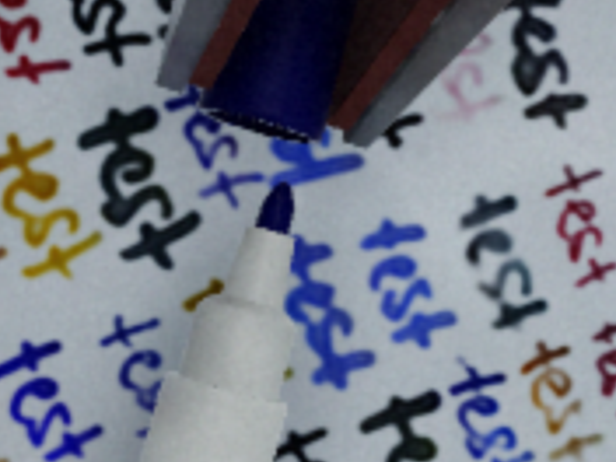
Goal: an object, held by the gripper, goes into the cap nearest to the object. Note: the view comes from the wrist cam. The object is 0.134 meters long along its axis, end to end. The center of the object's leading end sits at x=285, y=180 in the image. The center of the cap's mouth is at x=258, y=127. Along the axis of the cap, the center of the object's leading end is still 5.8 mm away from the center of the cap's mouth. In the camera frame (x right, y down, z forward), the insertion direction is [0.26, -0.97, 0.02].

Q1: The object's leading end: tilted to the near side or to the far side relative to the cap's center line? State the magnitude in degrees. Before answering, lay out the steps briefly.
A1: If it were straight, the object would be seen about 86° from end-on
It's seen about 83° from end-on
Its tail end leans 86 - 83 = 3° to the near side, so its leading end points to the far side
So: 3° to the far side
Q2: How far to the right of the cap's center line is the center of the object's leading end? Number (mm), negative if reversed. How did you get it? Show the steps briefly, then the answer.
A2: Leading end at x=285, y=180, cap at x=258, y=127
Gap along the axis ≈ 5.8 mm
Pushed straight in, it lands at x=297, y=136
Its miss has a component of 40.4 px right
Scale that way ≈ 7.96 px/mm
Offset = 40.4 / 7.96 = 5.1 mm
So: +5.1
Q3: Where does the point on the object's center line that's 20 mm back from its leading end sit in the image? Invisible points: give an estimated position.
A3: x=242, y=334
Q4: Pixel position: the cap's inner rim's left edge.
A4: x=206, y=112
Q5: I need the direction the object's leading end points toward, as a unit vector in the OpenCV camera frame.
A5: [0.27, -0.96, 0.05]
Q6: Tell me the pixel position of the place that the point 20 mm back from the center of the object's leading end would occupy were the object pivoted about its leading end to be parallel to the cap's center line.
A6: x=243, y=334
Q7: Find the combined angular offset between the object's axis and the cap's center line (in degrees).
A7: 2
